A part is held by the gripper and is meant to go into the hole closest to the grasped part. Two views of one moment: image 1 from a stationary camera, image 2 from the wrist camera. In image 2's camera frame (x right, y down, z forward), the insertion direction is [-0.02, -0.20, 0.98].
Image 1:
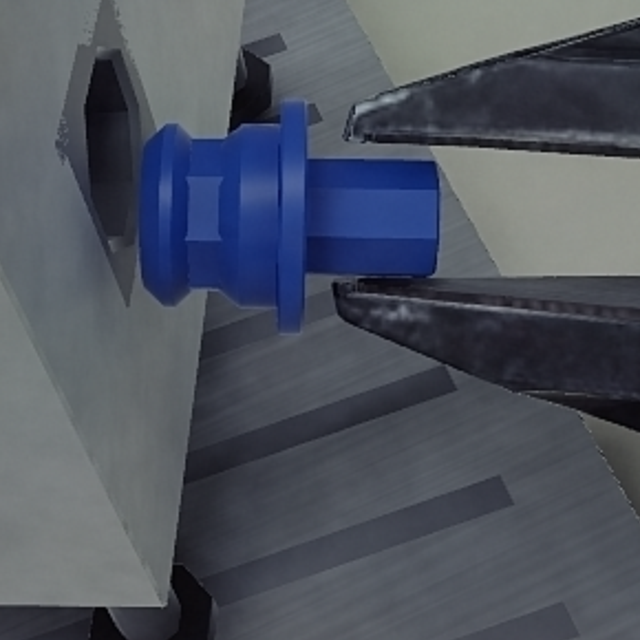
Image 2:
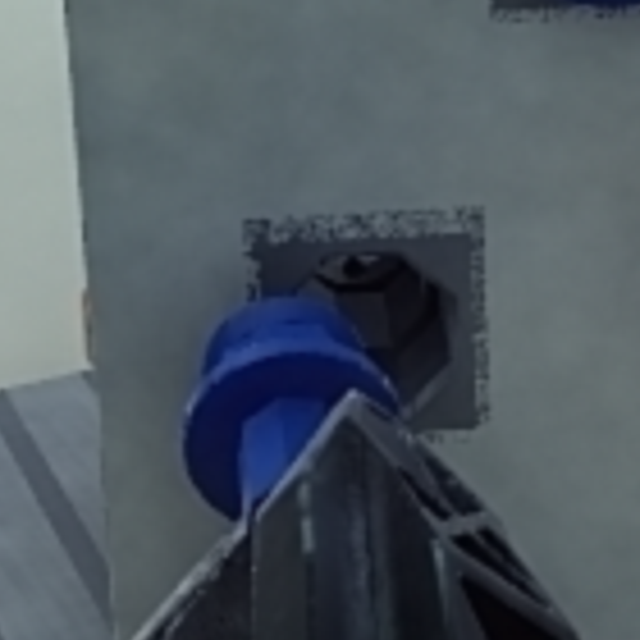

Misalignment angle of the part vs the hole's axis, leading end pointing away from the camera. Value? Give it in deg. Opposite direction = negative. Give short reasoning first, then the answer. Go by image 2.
If it were straight, the part would be seen about 25° from end-on
It's seen about 35° from end-on
Its rear end leans 35 - 25 = 10° farther from the camera, so its leading end points closer to the camera
Answer: -10

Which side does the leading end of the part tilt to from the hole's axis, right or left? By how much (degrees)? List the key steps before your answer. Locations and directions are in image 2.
Leading end at [282, 355]
10 mm back along its center line: [289, 411]
If it were straight, that would be at [283, 397]
The difference has a component of 5.1 px right
At about 9.44 px/mm, that's 5.1 / 9.44 = 0.5 mm
Its rear end leans asin(0.5 / 10) = 3° that way, so its leading end points left
Answer: 3° left

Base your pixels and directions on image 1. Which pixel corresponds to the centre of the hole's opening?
[114, 147]

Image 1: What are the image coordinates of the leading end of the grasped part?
[146, 214]

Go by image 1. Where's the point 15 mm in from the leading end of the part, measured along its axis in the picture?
[299, 217]

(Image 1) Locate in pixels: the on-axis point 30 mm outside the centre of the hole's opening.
[406, 128]

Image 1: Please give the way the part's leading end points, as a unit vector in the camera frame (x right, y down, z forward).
[-1.00, -0.02, 0.06]

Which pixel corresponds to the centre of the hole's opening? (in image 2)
[369, 335]

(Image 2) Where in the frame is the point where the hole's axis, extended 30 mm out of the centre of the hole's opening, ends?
[386, 467]

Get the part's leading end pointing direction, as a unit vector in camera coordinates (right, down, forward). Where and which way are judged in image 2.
[-0.08, -0.36, 0.93]

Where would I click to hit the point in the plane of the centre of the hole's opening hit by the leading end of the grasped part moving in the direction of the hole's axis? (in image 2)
[282, 336]

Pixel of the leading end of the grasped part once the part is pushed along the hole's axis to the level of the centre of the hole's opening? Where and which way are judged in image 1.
[98, 217]

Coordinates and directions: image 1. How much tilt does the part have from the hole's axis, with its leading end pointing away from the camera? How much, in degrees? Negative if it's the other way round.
-9
